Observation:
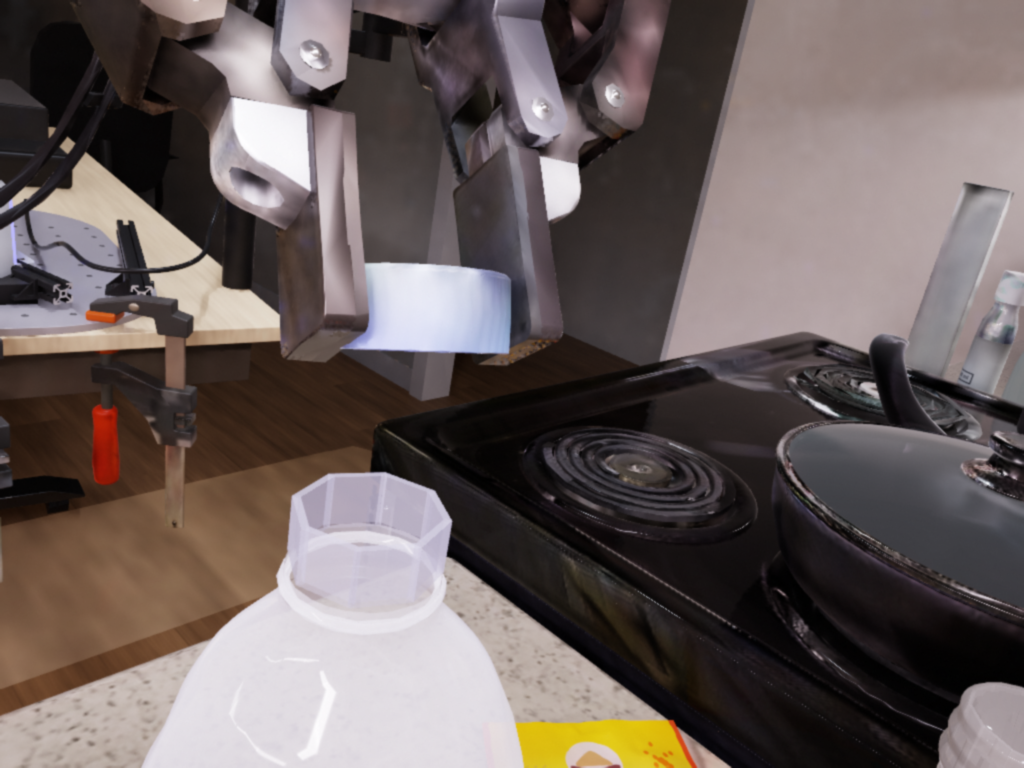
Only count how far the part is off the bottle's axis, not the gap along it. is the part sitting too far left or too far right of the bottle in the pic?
too far right

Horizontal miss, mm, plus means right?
4.1 mm

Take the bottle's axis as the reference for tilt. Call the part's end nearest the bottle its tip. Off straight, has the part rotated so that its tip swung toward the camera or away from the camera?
Toward the camera

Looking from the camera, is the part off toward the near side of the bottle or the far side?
Far side

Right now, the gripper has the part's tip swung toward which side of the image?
Right
